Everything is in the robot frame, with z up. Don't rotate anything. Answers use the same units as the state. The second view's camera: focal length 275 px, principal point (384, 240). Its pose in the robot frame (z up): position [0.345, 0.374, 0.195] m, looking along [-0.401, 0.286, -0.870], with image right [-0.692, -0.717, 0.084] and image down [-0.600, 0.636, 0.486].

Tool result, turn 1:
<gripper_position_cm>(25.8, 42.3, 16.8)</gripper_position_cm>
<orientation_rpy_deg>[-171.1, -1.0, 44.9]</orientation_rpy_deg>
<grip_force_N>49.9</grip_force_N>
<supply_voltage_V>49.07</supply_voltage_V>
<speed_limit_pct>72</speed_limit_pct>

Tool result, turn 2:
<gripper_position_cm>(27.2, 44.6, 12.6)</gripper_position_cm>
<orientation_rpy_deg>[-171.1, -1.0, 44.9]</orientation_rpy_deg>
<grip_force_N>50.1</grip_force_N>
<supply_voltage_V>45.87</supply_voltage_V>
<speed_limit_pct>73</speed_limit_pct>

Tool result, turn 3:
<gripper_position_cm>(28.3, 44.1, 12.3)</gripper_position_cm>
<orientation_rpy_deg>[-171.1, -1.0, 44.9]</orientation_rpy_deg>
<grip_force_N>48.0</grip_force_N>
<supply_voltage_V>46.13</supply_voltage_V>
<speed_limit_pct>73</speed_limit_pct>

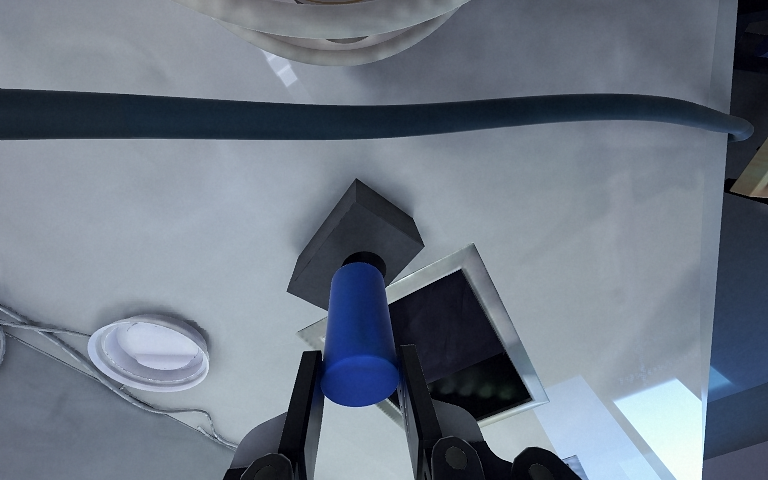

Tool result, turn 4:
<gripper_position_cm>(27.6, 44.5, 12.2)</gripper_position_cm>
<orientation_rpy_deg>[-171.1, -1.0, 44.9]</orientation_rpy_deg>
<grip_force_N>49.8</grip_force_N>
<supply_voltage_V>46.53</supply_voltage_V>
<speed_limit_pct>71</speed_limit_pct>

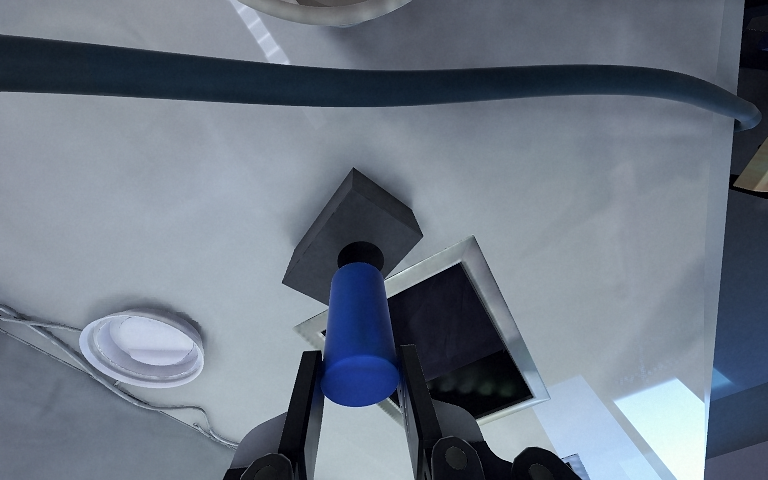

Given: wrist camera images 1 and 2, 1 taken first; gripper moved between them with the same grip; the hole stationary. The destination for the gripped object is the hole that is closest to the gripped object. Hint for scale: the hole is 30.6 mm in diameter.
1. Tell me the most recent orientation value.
[-171.1, -1.0, 44.9]

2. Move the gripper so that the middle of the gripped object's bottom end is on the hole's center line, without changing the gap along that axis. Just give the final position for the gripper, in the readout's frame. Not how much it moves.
(27.3, 44.5, 12.2)

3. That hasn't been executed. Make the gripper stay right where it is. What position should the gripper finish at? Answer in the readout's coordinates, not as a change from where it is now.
(27.6, 44.5, 12.2)
